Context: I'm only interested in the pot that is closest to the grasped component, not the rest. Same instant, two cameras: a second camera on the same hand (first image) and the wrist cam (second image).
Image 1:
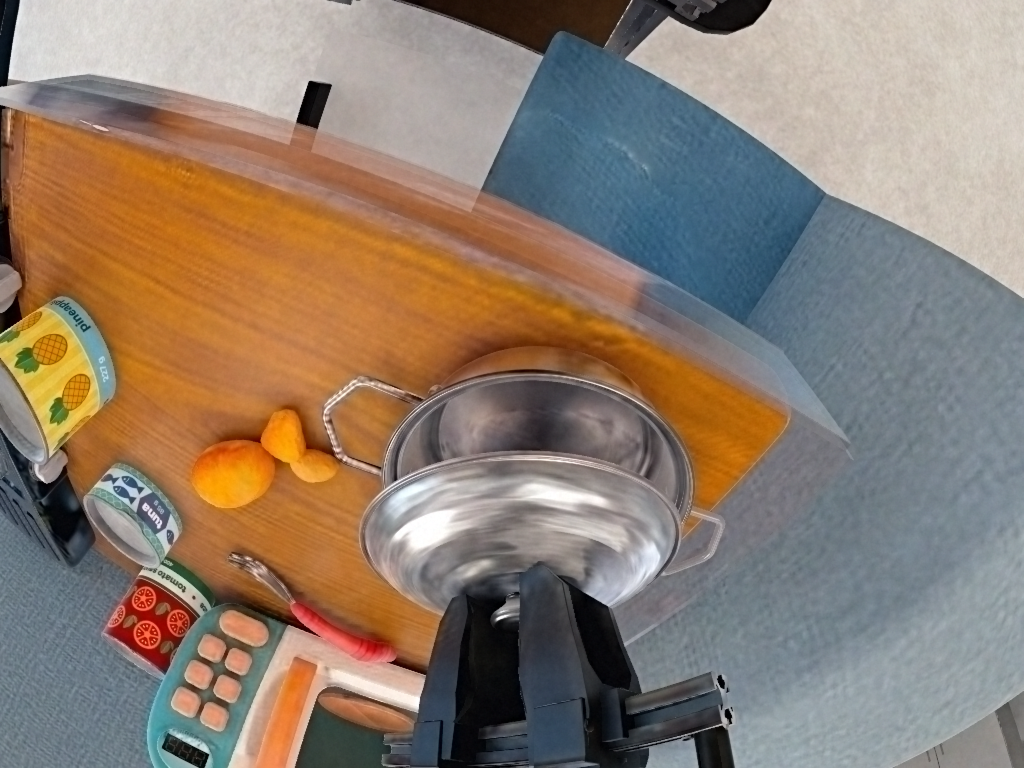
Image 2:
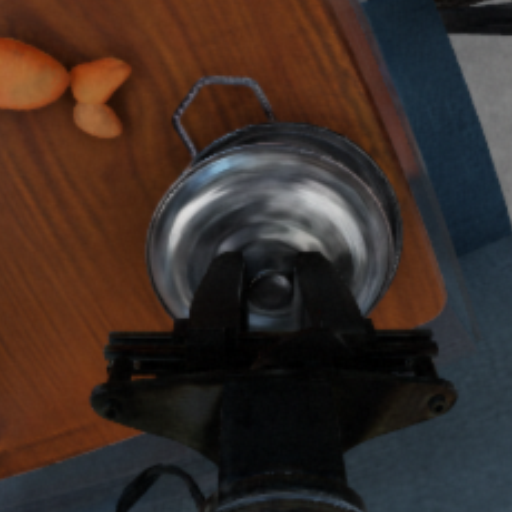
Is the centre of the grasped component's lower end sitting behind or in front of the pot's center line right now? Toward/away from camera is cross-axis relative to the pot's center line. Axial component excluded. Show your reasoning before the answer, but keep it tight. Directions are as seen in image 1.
Image 1: leading end at (522, 553), pot at (535, 509)
Image 2: leading end at (271, 259), pot at (283, 243)
Let g be the gap along the axis, d the offset away from image 1's camera, and s the offset to the right in image 1
s ≈ -2.9 mm
In image 1 it looks 13.7 mm out along the axis: 0.74 g + 0.68 d + 0.01 s = 13.7
In image 2 it looks -5.2 mm across the axis (right is positive): -0.76 d + 0.65 s = -5.2
Solving: g = 14.5 mm, d = 4.4 mm
=> behind
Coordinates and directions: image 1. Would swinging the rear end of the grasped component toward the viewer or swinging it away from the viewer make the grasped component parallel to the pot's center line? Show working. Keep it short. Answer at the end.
If it were straight, the grasped component would be seen about 53° from end-on
It's seen about 60° from end-on
Its rear end leans 60 - 53 = 7° away from the viewer, so its leading end points toward the viewer
=> toward
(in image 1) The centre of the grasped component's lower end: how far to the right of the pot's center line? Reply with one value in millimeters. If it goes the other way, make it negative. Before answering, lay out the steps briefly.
Leading end at (522, 553), pot at (535, 509)
Gap along the axis ≈ 14.6 mm
Pushed straight in, it lands at (525, 517)
Its miss has a component of 9.2 px to the left
Scale that way ≈ 3.15 px/mm
Offset = 9.2 / 3.15 = 2.9 mm
=> -2.9
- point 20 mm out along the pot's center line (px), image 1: (531, 560)
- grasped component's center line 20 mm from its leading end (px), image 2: (272, 287)
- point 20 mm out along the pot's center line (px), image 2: (285, 261)
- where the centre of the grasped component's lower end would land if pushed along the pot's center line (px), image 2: (271, 246)
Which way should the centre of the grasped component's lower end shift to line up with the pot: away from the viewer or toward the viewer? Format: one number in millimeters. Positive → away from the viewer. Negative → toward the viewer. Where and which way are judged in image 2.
-0.8
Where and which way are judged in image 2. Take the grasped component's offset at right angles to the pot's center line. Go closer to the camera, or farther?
Closer.
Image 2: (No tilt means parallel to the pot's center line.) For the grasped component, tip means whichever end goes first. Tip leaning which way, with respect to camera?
Toward the camera.
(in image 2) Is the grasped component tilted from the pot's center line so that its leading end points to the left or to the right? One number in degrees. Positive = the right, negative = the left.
+1
